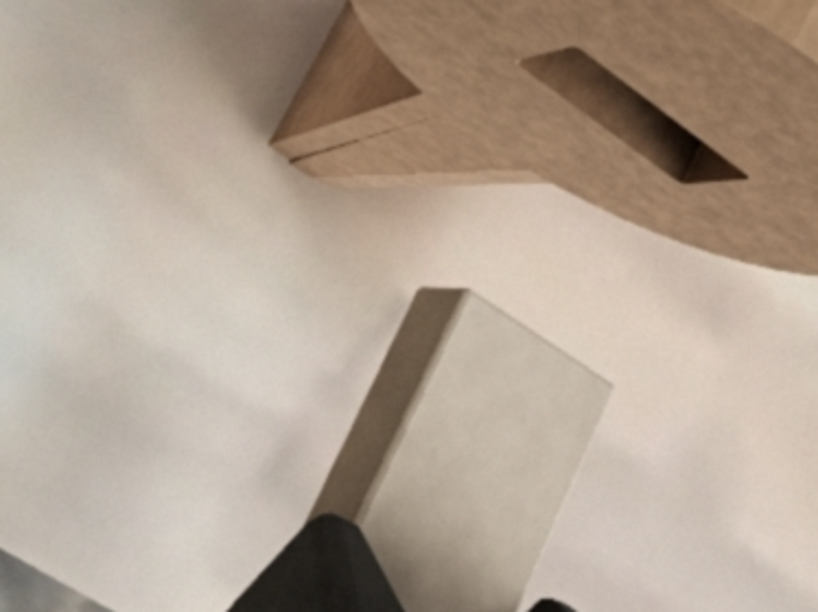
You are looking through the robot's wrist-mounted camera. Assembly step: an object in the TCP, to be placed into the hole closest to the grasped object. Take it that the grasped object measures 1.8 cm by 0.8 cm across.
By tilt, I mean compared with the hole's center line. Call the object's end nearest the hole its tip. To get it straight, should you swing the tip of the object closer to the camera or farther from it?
closer
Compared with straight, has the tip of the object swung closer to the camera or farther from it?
farther
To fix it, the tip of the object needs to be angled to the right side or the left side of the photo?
It needs to be angled to the right side.
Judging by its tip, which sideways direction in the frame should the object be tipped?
Right
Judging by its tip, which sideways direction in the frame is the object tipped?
Left
